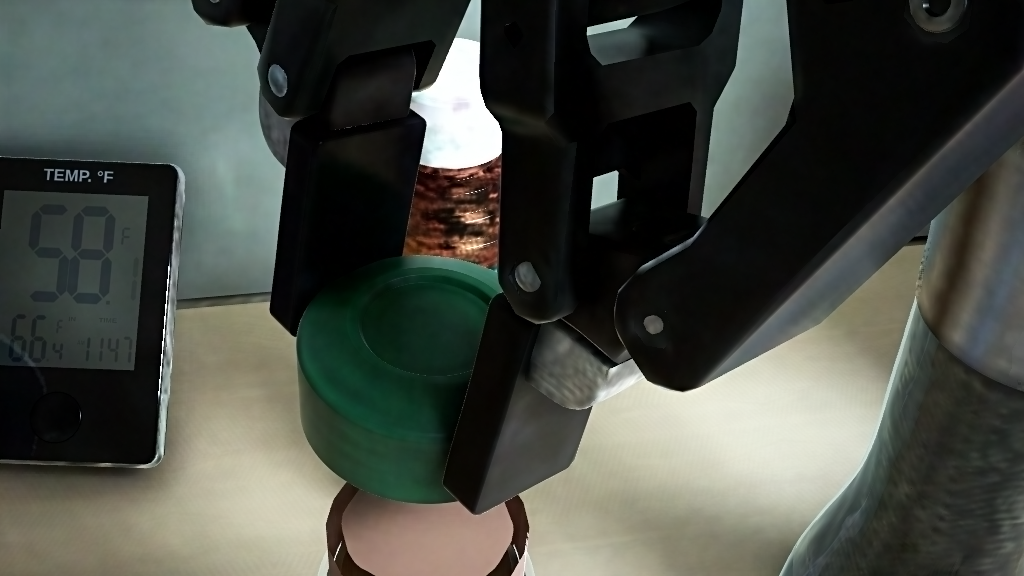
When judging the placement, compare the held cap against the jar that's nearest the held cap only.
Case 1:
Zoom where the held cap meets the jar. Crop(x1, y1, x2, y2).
crop(150, 146, 580, 576)
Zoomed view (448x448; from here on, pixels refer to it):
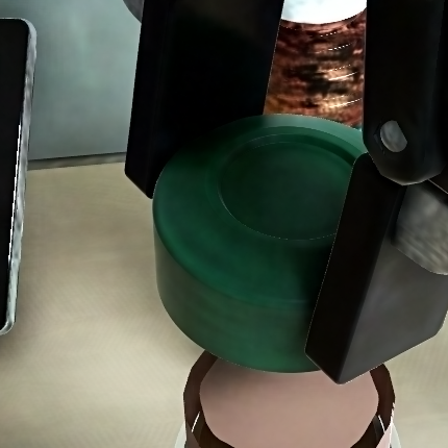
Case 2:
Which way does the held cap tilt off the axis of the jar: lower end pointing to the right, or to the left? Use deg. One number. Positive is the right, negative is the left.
-4
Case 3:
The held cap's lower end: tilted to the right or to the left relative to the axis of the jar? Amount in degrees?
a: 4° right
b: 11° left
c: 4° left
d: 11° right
c
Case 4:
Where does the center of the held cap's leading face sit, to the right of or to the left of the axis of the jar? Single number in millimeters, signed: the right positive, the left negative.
-1.0
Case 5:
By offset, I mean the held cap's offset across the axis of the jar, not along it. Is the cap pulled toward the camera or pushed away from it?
pushed
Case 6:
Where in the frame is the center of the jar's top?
(289, 391)
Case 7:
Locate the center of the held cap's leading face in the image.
(284, 273)
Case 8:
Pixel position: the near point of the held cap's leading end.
(283, 374)
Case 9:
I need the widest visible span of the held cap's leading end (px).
255 px
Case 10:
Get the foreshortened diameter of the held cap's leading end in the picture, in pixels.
187 px
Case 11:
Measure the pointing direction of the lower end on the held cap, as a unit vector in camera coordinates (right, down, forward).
[-0.12, 0.75, 0.65]
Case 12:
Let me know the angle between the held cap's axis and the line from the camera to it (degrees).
43°
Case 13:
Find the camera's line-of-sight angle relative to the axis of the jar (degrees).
37°
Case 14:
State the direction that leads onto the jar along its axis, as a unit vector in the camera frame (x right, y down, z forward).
[-0.06, 0.75, 0.66]
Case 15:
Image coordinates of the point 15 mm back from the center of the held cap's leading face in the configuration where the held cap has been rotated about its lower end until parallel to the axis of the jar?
(285, 205)
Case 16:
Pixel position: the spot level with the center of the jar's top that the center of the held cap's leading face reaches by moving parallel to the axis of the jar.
(284, 368)
